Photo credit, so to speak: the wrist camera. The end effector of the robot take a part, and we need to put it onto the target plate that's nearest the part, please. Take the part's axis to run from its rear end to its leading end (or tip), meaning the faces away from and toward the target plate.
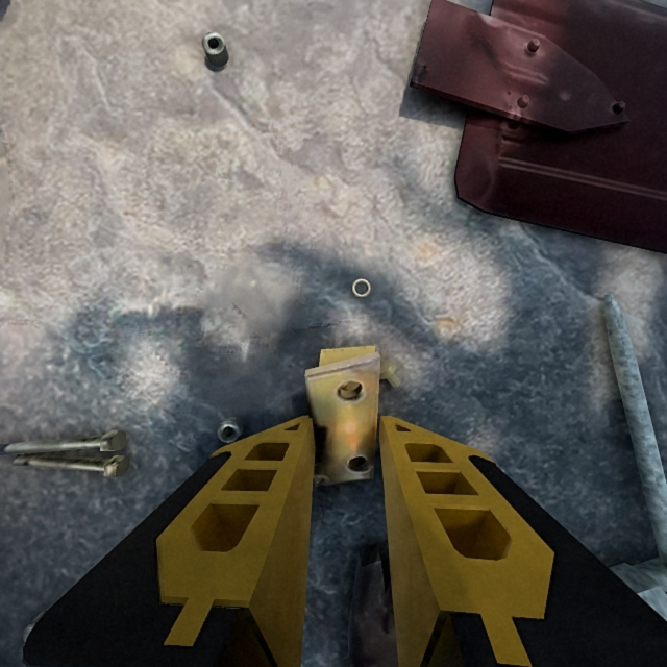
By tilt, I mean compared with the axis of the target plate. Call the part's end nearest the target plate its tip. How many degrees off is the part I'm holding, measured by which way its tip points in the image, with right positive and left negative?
5°

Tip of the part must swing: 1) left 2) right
1

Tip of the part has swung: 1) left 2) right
2

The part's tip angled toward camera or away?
toward

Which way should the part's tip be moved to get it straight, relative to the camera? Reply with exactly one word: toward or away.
away
